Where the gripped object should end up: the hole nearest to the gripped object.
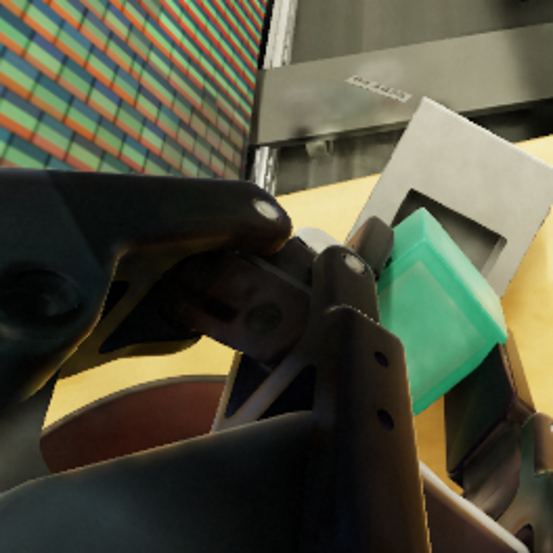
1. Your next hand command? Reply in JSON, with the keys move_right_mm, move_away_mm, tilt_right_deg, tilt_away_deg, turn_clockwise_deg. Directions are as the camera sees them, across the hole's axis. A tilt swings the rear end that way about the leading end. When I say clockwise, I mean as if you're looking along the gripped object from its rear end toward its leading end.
{"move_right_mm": 4.4, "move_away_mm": 1.2, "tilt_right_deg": -2, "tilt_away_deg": -3, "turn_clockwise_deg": -23}
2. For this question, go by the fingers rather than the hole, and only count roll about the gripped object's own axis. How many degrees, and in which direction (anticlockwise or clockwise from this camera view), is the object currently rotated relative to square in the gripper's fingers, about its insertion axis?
10°, clockwise
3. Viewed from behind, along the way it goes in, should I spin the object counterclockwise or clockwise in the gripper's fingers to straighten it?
counterclockwise
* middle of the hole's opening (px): x=434, y=258
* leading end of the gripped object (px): x=416, y=286
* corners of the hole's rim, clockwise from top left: x=410, y=186, x=508, y=239, x=458, y=331, x=360, y=279
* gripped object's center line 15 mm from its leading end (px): x=414, y=310
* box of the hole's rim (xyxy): [360, 186, 508, 331]
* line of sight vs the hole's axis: 17°
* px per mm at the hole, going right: 2.9
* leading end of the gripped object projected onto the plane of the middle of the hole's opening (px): x=422, y=253
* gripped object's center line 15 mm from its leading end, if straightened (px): x=412, y=307
